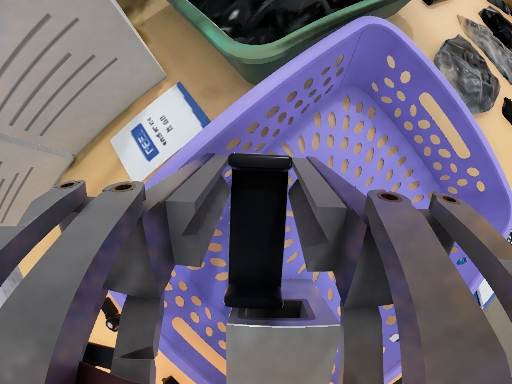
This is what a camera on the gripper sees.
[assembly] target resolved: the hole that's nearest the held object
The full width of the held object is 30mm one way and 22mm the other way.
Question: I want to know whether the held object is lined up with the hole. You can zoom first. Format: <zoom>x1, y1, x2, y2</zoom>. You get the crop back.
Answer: <zoom>140, 140, 380, 380</zoom>
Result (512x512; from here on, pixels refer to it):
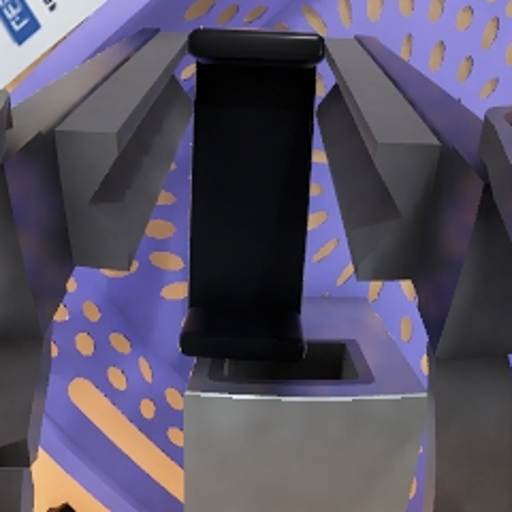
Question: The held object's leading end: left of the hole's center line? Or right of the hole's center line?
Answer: left
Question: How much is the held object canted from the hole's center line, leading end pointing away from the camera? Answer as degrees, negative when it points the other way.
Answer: 4.6
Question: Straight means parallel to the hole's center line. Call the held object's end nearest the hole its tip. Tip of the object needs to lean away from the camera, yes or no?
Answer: No
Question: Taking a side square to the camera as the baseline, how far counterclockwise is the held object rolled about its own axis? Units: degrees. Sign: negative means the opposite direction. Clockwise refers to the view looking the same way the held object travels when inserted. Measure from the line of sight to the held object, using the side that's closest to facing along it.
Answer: -0.2
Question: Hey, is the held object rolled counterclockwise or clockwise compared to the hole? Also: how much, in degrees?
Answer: counterclockwise, 0.8°
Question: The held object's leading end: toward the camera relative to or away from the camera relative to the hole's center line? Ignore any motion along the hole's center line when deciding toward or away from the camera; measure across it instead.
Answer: away
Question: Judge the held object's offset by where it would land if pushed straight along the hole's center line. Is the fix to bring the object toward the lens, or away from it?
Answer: Toward the lens, 6.2 mm.
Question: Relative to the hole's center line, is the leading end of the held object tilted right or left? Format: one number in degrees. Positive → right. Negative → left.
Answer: -0.5
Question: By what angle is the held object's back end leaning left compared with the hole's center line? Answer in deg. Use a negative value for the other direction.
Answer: -0.5
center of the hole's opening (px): (289,359)
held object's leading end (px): (242,342)
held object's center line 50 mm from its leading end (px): (252,146)
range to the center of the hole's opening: 12.7 cm
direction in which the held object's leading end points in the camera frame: [-0.05, 1.00, 0.03]
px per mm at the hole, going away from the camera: 1.7
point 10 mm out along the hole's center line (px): (292,322)
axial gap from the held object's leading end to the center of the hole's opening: 1.4 mm
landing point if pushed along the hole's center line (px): (242,347)
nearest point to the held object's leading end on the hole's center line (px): (290,354)
